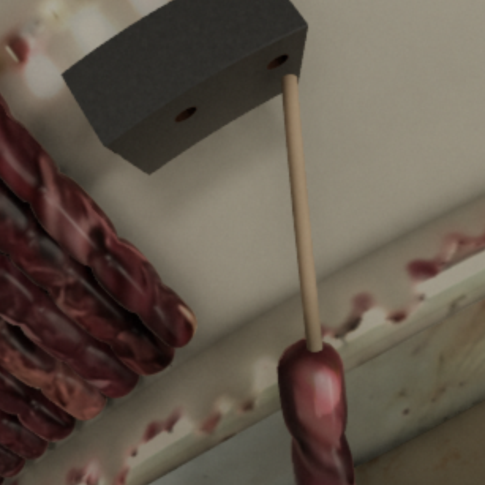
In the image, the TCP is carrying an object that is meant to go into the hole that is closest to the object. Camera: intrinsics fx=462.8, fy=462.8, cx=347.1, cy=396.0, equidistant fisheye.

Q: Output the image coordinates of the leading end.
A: (288, 76)
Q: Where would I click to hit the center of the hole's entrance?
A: (277, 61)
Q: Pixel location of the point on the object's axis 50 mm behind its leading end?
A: (305, 264)
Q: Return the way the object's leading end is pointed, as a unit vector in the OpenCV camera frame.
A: [-0.08, -0.94, -0.33]
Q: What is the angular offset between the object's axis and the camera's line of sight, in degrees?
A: 69.4 deg
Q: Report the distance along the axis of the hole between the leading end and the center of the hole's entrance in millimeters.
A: 2.5 mm
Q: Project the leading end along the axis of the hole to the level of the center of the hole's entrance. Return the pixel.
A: (283, 69)
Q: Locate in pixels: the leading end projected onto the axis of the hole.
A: (283, 69)
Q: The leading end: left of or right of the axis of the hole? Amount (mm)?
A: right, 0.1 mm
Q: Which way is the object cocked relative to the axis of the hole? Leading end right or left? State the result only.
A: right
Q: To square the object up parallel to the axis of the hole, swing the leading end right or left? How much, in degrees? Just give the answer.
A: left, 25.9 deg
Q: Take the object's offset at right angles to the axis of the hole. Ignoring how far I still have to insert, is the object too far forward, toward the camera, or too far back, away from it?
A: It's too far back.
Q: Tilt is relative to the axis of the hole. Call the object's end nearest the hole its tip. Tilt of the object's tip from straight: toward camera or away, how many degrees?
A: Away, 4.5°
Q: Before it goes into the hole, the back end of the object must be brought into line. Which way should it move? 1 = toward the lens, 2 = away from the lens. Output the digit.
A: 2
